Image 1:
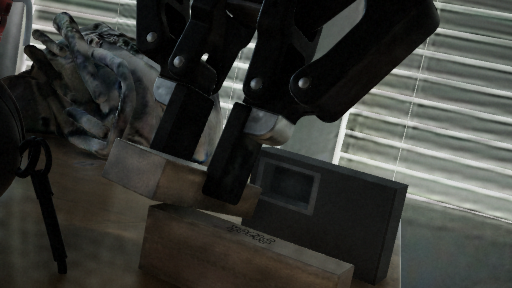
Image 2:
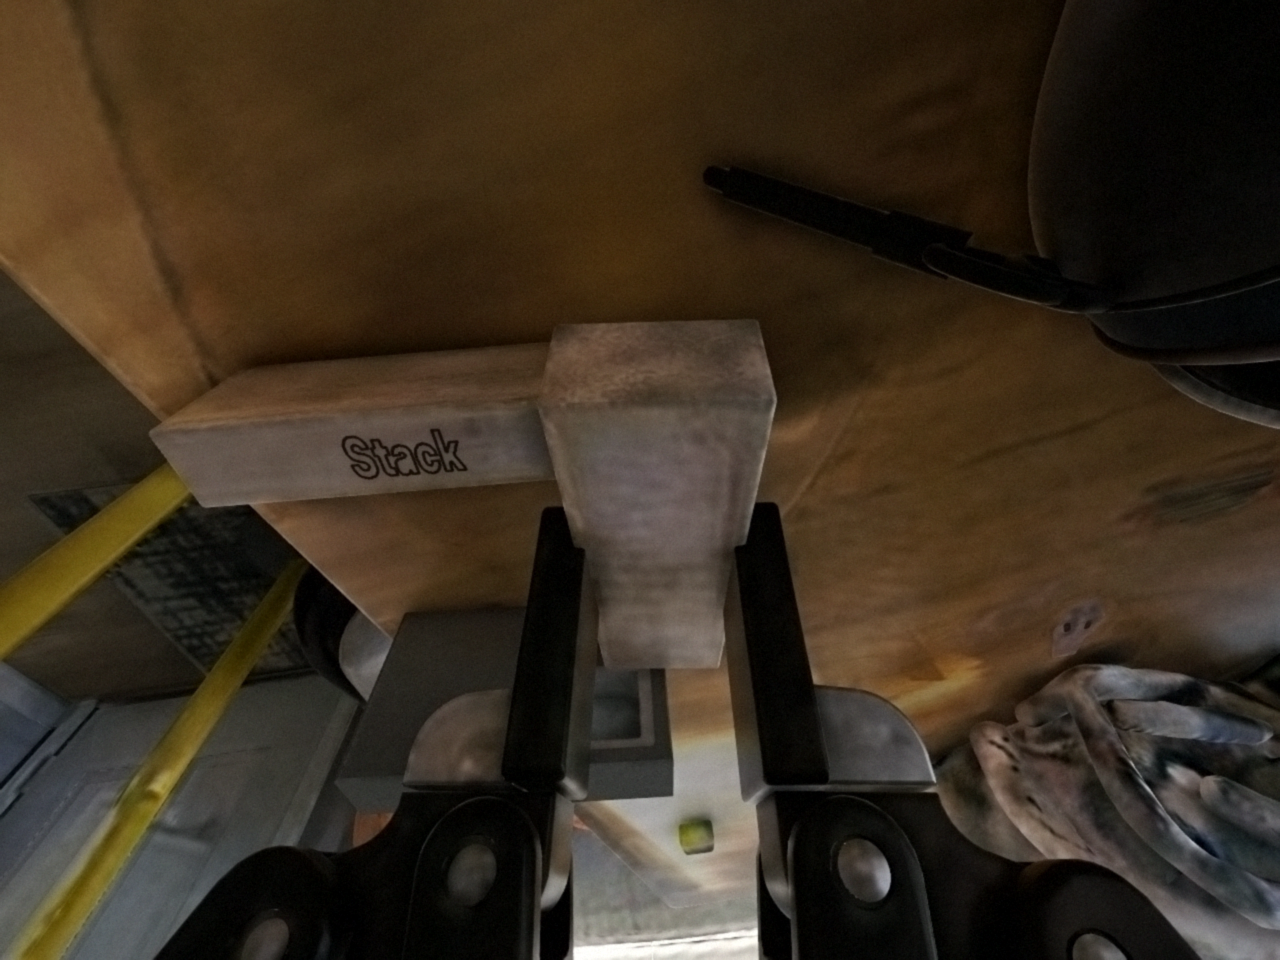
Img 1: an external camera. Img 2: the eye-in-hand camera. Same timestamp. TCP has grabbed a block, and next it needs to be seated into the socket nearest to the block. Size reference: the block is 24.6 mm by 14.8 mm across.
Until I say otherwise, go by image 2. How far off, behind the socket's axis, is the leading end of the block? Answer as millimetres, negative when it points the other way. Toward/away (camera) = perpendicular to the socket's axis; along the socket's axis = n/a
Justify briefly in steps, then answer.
Image 2: leading end at [661, 636], socket at [582, 705]
Image 1: leading end at [234, 194], socket at [285, 185]
Let g be the gap along the axis, d the offset away from image 2's camera, and s the offset to the right in image 2
s ≈ 19.2 mm
In image 2 it looks 9.6 mm out along the axis: 0.51 g + 0.85 d - 0.13 s = 9.6
In image 1 it looks -0.4 mm across the axis (down is positive): 0.93 d - 0.37 s = -0.4
Solving: g = 11.7 mm, d = 7.2 mm
So: 7.2
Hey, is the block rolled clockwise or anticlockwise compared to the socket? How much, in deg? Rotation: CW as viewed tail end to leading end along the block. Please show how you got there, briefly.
Across its leading end, its midline runs from [606, 636] to [716, 635]
Matched to the socket, that would run from [606, 639] to [716, 632]
So it's rolled about 4° clockwise
So: 4° clockwise
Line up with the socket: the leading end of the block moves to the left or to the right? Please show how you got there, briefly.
Leading end at [661, 636], socket at [582, 705]
Gap along the axis ≈ 11.7 mm
Pushed straight in, it lands at [661, 667]
Its miss has a component of 83.3 px to the right
Scale that way ≈ 4.35 px/mm
Offset = 83.3 / 4.35 = 19.1 mm
So: Left
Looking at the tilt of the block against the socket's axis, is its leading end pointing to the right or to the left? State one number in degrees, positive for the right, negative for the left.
2
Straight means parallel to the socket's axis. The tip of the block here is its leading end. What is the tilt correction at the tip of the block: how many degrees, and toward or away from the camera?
14° toward the camera
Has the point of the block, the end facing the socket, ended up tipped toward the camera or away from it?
Away from it
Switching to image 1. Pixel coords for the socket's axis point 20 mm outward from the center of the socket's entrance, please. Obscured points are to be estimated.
[264, 189]
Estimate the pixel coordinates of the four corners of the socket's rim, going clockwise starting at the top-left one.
[265, 161], [314, 176], [307, 210], [258, 194]
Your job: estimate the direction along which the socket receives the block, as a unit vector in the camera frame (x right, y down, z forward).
[0.50, -0.03, 0.86]
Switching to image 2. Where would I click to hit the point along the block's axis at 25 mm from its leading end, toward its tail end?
[660, 581]
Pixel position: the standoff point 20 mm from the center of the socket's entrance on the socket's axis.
[571, 651]
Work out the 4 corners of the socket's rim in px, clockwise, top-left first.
[529, 676], [638, 670], [641, 738], [518, 745]
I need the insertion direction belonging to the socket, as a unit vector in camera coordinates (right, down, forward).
[0.04, 0.81, 0.59]
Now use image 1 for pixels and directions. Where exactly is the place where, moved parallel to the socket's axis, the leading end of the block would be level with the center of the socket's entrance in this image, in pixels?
[248, 192]
